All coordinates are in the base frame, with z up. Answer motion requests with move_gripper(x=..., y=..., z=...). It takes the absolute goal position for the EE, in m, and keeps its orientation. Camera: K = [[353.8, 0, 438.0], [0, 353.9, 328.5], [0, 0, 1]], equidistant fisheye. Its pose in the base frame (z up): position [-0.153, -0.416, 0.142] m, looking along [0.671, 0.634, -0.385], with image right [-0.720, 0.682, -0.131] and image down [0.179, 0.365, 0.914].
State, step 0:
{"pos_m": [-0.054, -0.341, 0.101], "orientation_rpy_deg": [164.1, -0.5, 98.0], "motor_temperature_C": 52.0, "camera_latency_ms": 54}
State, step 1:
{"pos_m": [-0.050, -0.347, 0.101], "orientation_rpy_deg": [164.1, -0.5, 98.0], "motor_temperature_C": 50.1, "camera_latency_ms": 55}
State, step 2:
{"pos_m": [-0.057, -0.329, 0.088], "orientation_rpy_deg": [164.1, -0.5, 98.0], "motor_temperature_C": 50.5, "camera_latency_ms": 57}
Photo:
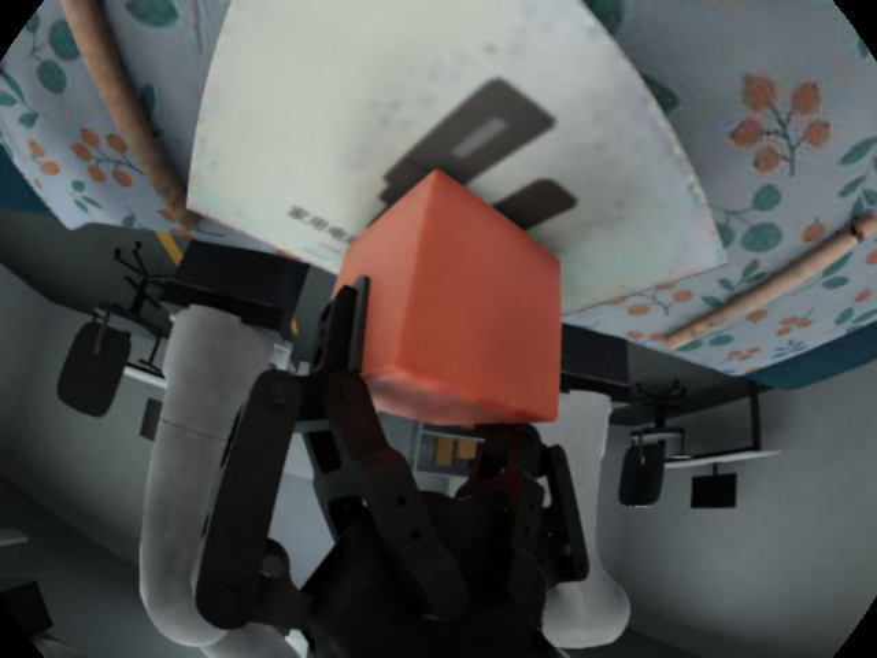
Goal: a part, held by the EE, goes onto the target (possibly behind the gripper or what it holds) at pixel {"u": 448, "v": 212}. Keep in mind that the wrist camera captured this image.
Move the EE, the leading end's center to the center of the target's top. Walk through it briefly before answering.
Now at [-0.057, -0.329, 0.088]
Move by [-0.015, -0.018, -0.001]
x: -0.057 - 0.015 = -0.072
y: -0.329 - 0.018 = -0.347
z: 0.088 - 0.001 = 0.087
Answer: move_gripper(x=-0.072, y=-0.347, z=0.087)
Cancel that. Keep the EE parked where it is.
move_gripper(x=-0.057, y=-0.329, z=0.088)
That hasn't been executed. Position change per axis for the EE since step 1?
[-0.007, 0.018, -0.013]
